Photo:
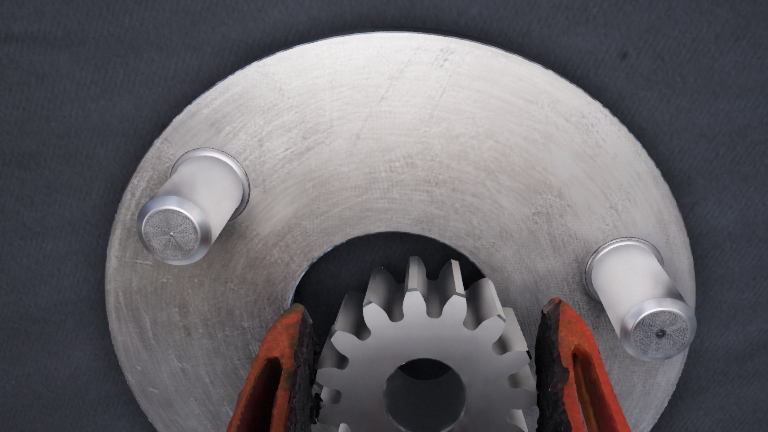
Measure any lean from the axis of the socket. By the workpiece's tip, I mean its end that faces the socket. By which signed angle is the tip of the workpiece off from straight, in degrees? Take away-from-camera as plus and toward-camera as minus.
+12°

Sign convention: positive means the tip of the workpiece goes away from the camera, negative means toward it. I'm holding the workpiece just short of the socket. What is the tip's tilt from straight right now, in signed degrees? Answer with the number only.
12

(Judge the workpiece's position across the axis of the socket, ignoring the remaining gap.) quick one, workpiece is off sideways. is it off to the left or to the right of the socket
to the right

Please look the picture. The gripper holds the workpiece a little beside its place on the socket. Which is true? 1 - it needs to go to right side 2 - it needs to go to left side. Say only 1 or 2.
2

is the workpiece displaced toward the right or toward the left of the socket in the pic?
toward the right

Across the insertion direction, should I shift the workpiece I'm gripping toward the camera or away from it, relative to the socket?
I should shift it away from the camera.

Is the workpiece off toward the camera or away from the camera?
toward the camera

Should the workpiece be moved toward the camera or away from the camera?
away from the camera
